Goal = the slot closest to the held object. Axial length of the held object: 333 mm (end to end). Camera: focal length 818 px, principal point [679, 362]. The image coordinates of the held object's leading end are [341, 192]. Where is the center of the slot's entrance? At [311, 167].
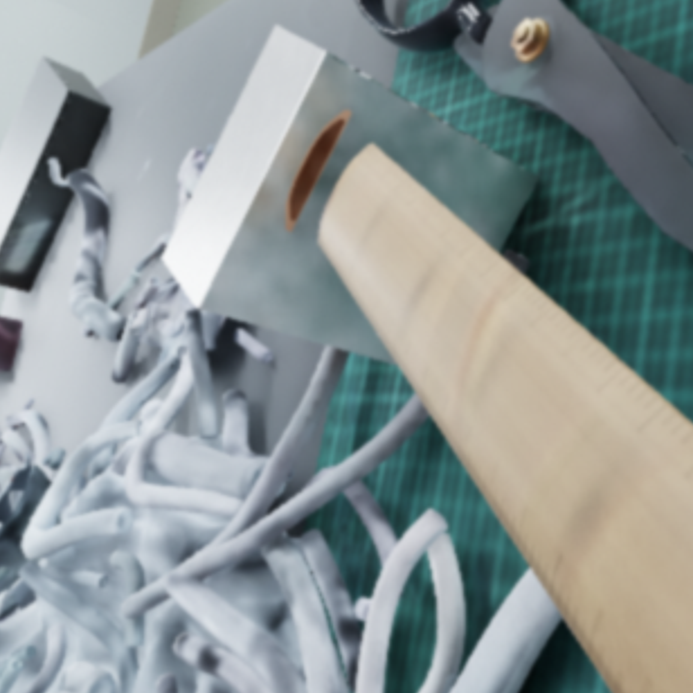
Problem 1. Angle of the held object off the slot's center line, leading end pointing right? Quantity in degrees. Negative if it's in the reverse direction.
8
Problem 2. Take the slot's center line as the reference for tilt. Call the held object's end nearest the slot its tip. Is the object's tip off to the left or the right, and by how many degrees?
The right, 8°
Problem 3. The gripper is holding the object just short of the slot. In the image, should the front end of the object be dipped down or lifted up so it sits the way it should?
up
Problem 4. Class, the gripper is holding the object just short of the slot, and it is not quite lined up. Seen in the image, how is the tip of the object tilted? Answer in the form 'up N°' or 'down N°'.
down 5°
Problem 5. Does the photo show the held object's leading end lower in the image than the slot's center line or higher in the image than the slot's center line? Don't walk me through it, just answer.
lower
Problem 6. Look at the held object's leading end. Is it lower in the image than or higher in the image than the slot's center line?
lower
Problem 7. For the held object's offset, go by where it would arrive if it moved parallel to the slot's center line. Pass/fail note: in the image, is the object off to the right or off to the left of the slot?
Off to the right
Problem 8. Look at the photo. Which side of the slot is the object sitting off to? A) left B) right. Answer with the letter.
B
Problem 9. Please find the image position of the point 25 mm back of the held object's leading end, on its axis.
[368, 223]
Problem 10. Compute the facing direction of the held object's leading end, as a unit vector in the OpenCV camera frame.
[-0.53, -0.42, 0.74]
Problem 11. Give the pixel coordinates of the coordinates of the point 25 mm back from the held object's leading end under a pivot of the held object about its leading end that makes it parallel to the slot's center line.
[386, 228]
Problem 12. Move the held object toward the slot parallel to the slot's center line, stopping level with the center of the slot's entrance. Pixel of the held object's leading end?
[319, 174]
